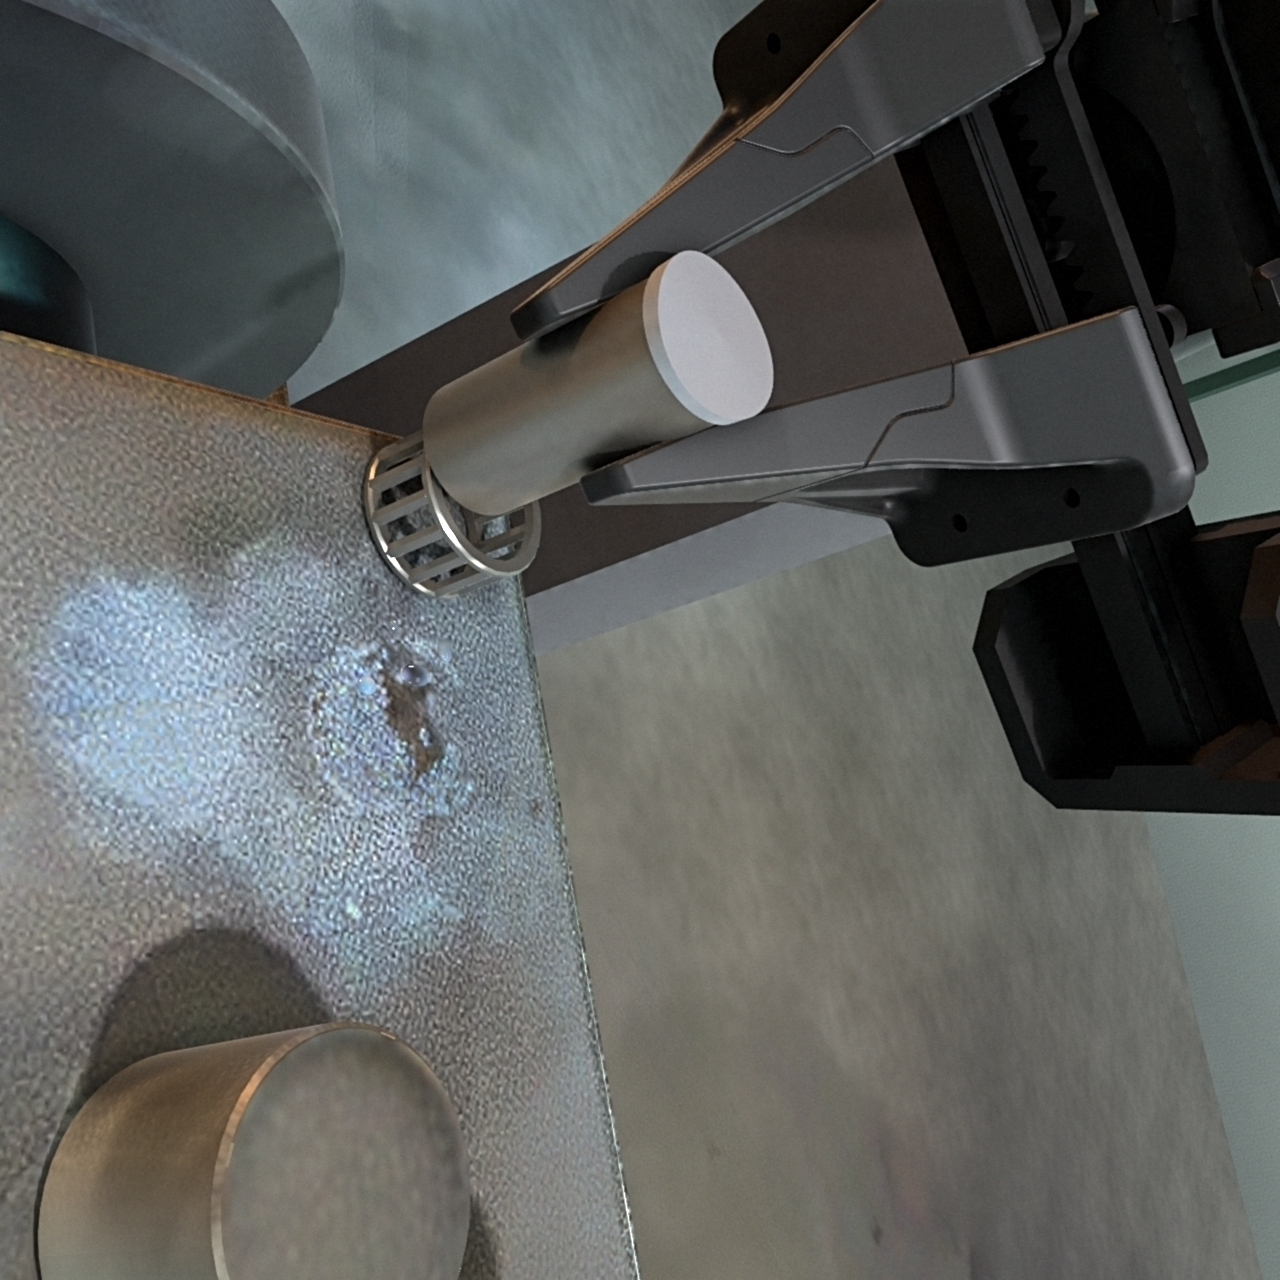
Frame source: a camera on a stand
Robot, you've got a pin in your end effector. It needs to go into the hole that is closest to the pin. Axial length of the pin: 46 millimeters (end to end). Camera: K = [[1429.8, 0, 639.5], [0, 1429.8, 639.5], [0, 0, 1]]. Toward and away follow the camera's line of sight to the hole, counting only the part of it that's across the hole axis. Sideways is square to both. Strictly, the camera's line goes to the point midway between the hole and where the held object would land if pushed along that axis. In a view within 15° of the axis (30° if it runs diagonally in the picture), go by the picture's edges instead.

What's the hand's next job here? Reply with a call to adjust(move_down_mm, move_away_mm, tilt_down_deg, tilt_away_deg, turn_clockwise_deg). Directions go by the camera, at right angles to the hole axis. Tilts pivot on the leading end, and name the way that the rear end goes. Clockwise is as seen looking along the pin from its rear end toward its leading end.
adjust(6.5, 1.1, 0, 8, 0)
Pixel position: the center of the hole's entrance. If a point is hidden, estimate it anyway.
(487, 493)
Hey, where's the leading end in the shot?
(474, 450)
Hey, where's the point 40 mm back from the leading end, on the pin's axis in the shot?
(683, 351)
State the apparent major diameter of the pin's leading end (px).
140 px
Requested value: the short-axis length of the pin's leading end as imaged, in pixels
95 px
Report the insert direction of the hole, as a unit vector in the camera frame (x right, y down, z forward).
[-0.80, 0.27, 0.53]
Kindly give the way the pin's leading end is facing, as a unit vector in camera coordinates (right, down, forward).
[-0.73, 0.22, 0.65]
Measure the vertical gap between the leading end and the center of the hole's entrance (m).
0.002 m
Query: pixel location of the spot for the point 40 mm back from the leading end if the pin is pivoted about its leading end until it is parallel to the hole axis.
(705, 343)
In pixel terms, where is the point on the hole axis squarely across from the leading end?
(497, 489)
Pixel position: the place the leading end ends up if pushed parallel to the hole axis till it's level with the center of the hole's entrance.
(464, 454)
